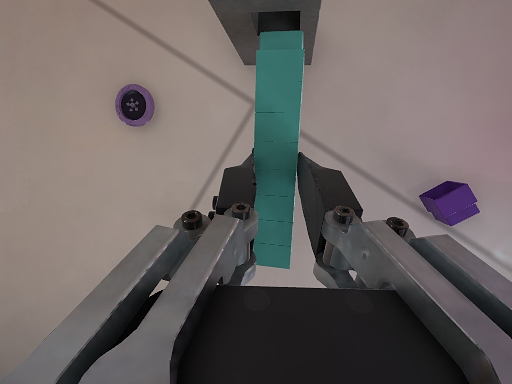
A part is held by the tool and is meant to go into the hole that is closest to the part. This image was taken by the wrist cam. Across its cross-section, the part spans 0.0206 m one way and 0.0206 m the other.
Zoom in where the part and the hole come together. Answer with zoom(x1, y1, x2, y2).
zoom(180, 0, 420, 240)
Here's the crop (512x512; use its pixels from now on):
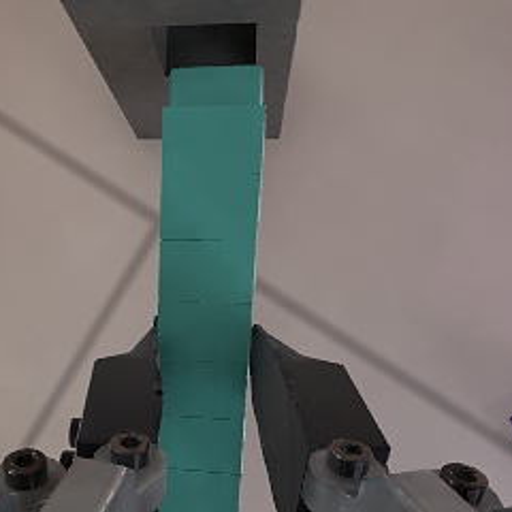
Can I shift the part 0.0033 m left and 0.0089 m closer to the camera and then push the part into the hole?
No. That move goes the wrong way. Tilt the part's tail end 5° closer to the camera, pivoting on its leading end. Shift the part 0.0033 m left and 0.0089 m farther from the camera. Then guide it straight in.
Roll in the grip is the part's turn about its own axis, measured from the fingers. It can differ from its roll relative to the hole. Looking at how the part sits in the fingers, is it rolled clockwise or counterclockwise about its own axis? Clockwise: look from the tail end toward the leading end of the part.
Counterclockwise
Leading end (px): [219, 82]
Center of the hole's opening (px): [206, 52]
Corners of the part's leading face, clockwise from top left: [169, 67], [263, 63], [263, 95], [183, 97]
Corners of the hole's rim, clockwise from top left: [149, 26], [257, 22], [255, 74], [165, 76]
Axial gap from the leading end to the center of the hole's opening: 0.0101 m
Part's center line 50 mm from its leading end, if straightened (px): [205, 316]
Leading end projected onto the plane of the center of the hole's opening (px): [222, 31]
